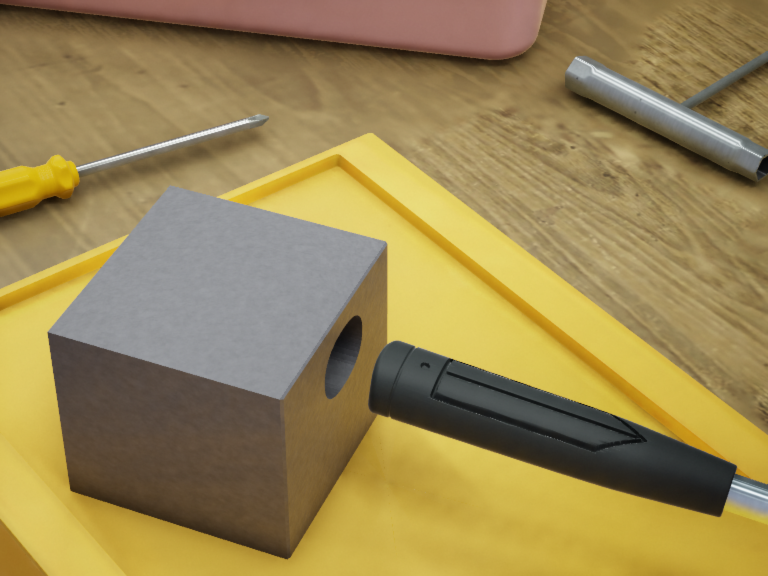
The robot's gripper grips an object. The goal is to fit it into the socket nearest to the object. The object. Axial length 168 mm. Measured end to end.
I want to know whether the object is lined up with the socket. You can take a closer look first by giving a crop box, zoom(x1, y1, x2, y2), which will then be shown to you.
zoom(310, 206, 680, 576)
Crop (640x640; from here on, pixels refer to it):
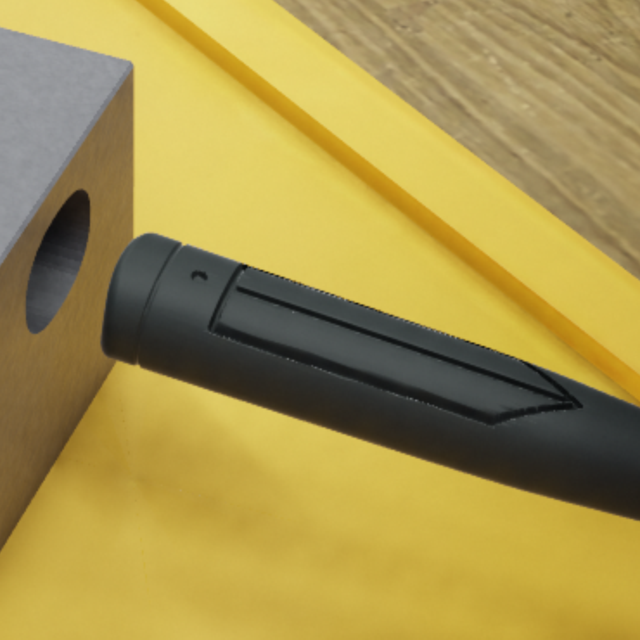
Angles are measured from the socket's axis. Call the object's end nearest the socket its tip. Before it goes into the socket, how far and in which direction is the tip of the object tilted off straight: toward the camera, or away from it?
6° toward the camera
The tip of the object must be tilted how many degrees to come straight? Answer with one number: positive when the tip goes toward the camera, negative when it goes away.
-6°
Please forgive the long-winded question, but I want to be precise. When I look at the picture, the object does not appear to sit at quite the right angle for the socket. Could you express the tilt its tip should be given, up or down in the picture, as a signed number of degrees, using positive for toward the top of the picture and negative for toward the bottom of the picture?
-3°
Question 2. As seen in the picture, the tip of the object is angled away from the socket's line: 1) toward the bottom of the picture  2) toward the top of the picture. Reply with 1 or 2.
2
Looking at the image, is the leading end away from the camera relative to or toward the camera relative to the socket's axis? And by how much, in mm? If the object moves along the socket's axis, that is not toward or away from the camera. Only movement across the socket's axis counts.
0.6 mm toward
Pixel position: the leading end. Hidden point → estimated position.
(115, 289)
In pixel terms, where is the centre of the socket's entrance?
(58, 261)
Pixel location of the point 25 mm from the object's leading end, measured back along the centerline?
(294, 350)
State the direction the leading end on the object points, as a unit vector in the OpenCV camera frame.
[-0.93, -0.31, 0.21]
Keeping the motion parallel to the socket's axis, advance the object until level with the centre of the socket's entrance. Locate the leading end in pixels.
(54, 271)
